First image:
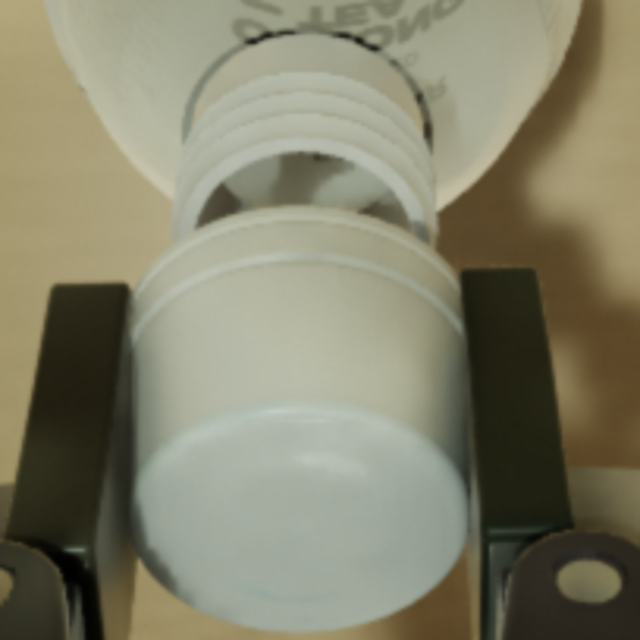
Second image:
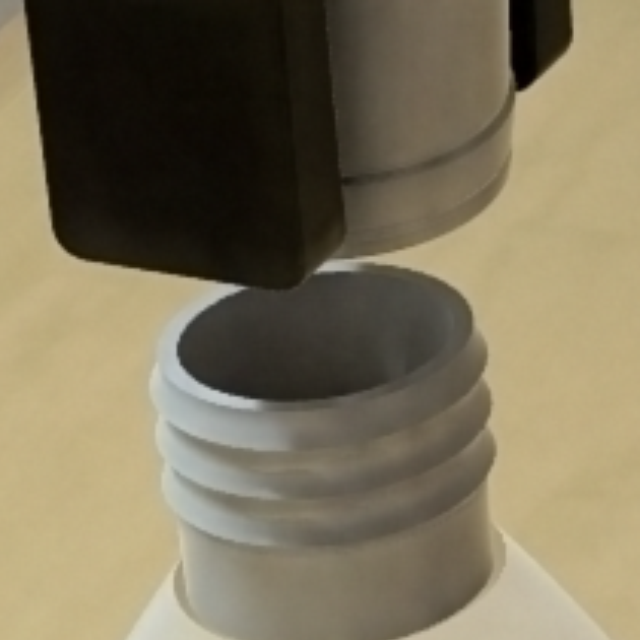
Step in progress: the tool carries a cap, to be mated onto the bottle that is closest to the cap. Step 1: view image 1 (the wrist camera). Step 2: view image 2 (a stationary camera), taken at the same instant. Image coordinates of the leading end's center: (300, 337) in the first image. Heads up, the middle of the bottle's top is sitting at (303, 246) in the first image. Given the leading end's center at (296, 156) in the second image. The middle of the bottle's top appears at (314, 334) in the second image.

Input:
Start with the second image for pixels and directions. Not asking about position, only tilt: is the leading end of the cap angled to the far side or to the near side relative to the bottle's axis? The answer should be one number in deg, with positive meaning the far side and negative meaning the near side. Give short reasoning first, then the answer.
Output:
If it were straight, the cap would be seen about 65° from end-on
It's seen about 61° from end-on
Its rear end leans 65 - 61 = 4° to the near side, so its leading end points to the far side
So: 4
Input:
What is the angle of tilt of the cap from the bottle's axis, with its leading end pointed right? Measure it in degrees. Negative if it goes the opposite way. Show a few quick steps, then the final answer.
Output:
Leading end at (296, 156)
10 mm back along its center line: (301, 37)
If it were straight, that would be at (283, 34)
The difference has a component of 17.2 px right
At about 13.3 px/mm, that's 17.2 / 13.3 = 1.3 mm
Its rear end leans asin(1.3 / 10) = 7° that way, so its leading end points left
So: -7
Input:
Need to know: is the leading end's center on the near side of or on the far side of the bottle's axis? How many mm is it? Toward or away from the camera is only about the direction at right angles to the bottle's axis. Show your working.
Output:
The second image: leading end at (296, 156), bottle at (314, 334)
The first image: leading end at (300, 337), bottle at (303, 246)
Let g be the gap along the axis, d the offset away from the second image's camera, and s the offset to the right in the second image
s ≈ 0.1 mm
In the second image it looks 13.6 mm out along the axis: 0.89 g + 0.45 d = 13.6
In the first image it looks 0.0 mm across the axis (right is positive): 0.81 d + 0.58 s = 0.0
Solving: g = 15.3 mm, d = -0.1 mm
So: 0.1 mm to the near side
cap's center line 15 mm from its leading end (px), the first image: (299, 457)
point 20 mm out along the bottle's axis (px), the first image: (299, 367)
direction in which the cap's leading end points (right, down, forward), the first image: [-0.03, -0.68, 0.74]
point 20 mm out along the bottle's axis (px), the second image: (289, 98)
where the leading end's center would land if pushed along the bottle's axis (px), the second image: (315, 335)
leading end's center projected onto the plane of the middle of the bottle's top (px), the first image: (303, 247)
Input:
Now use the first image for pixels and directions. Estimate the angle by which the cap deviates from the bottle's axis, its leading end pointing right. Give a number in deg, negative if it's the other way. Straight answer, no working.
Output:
-1
